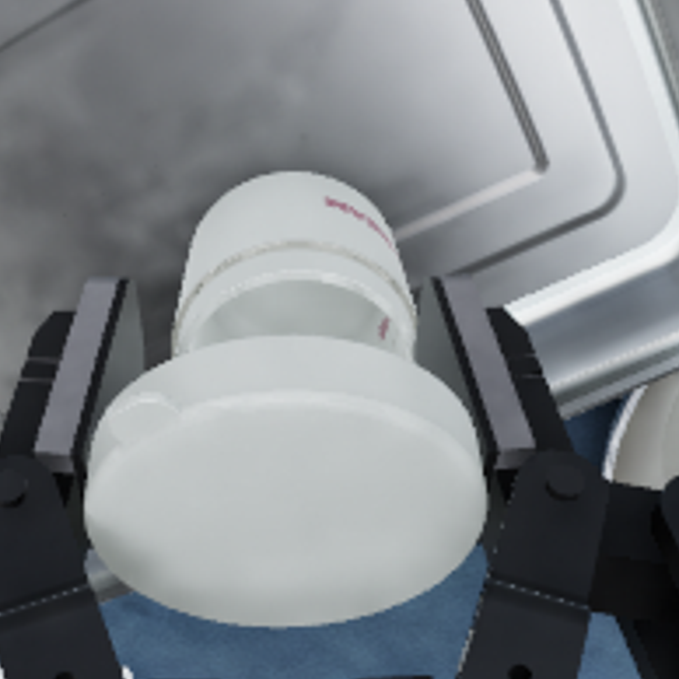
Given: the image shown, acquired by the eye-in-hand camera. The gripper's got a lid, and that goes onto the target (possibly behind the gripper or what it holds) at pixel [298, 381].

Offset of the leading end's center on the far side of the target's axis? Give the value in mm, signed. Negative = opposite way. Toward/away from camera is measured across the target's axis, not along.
-14
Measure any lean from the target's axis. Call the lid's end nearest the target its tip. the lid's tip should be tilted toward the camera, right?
no
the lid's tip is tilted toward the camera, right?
yes
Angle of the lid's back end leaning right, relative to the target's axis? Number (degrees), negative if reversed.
0.2
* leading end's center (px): [284, 471]
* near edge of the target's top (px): [294, 270]
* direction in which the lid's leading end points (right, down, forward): [-0.04, -0.74, 0.67]
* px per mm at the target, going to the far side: 4.6
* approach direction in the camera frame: [-0.03, -0.57, 0.82]
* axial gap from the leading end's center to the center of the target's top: 43 mm
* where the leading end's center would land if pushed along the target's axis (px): [281, 314]
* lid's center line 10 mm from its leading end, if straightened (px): [285, 520]
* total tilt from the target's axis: 13.2°
